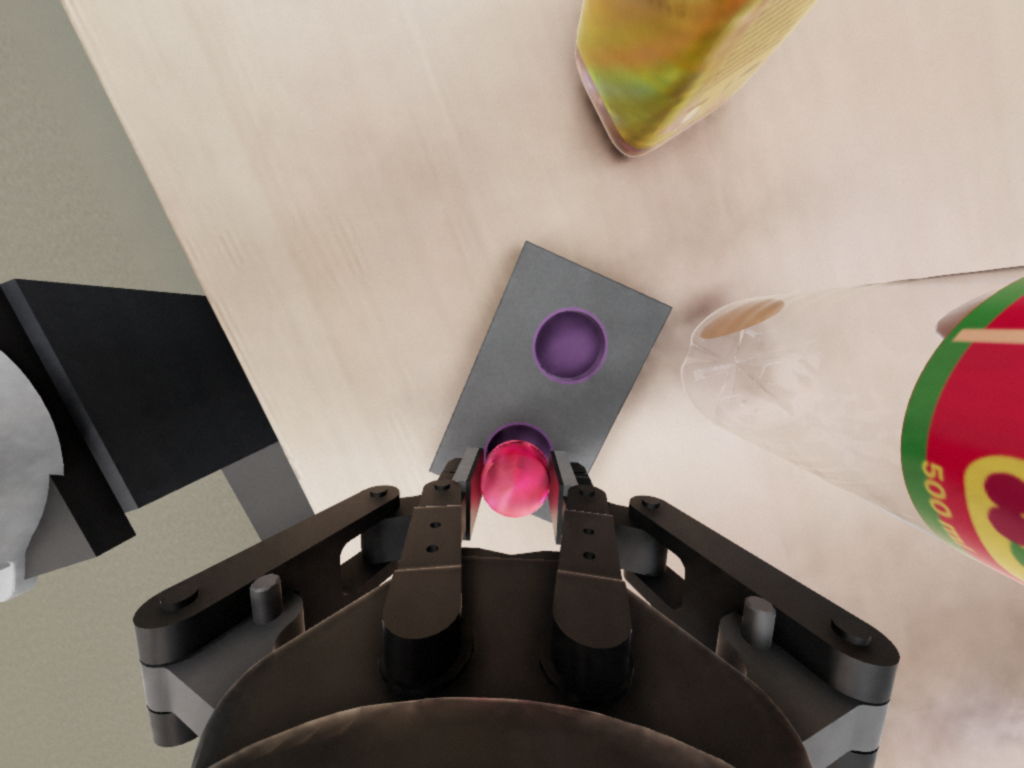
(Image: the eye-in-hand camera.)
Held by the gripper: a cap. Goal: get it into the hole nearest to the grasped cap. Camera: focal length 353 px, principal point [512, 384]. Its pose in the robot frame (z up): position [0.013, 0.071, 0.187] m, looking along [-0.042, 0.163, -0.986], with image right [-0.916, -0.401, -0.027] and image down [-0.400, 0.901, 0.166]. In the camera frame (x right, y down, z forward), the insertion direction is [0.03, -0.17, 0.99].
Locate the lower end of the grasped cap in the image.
[516, 471]

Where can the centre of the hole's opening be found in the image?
[518, 456]

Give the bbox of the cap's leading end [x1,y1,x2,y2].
[483, 439, 548, 503]

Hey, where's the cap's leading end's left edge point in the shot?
[483, 470]

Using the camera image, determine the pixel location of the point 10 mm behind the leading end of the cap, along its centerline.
[515, 479]

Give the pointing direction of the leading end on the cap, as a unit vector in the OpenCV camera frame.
[0.04, -0.11, 0.99]

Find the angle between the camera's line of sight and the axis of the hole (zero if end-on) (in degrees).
21

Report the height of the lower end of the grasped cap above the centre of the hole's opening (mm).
14

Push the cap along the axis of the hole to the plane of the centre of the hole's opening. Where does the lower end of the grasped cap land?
[516, 460]

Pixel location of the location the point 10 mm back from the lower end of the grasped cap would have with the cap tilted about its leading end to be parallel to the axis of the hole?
[515, 481]

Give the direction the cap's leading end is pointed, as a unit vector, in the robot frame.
[-0.04, 0.05, -1.00]

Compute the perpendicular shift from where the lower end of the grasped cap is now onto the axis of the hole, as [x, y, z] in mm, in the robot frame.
[-0.2, -2.2, 0.0]

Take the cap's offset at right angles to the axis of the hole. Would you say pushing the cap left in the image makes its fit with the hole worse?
Yes

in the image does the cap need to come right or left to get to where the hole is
right

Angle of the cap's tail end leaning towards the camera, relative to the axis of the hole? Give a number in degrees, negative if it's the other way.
3

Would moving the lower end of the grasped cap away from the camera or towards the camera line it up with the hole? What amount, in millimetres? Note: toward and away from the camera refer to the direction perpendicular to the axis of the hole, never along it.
2 mm towards

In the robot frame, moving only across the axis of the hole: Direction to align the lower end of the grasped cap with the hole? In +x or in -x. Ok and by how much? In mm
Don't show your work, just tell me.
0 mm

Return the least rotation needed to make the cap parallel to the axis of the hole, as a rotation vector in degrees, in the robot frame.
[-3, -2, 0]
